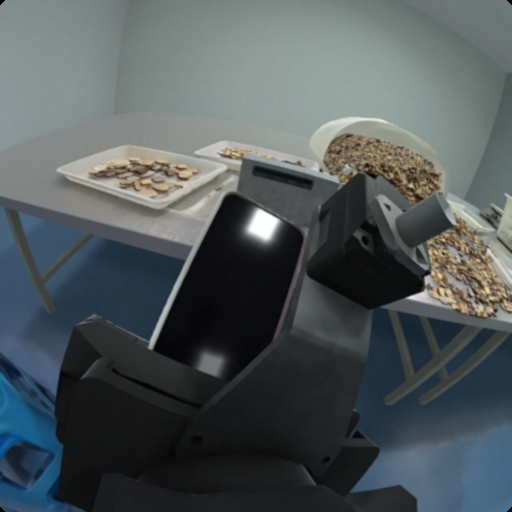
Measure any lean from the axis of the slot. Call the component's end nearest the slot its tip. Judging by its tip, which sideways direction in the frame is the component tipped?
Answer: Right

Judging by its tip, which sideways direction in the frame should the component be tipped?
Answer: Left

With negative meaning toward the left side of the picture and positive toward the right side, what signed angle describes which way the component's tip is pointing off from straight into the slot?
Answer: +4°

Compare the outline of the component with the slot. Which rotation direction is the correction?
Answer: Counterclockwise

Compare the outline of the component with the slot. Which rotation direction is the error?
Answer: Clockwise

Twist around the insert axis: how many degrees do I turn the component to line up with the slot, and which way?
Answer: 20°, counterclockwise

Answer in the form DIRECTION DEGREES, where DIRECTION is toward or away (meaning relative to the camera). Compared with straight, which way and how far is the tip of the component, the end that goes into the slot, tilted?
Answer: toward 29

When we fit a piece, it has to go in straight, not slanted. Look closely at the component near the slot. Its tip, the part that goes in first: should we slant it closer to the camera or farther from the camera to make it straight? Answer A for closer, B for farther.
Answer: B

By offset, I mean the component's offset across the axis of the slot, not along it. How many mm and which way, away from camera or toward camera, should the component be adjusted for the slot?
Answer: 8.6 mm away from the camera.

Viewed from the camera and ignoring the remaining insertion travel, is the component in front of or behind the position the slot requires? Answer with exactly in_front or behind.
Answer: in_front

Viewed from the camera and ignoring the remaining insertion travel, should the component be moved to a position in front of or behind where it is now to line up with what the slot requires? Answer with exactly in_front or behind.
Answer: behind

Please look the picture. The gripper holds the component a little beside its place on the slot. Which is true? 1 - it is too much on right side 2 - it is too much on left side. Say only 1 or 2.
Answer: 2

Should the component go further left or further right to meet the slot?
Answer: right
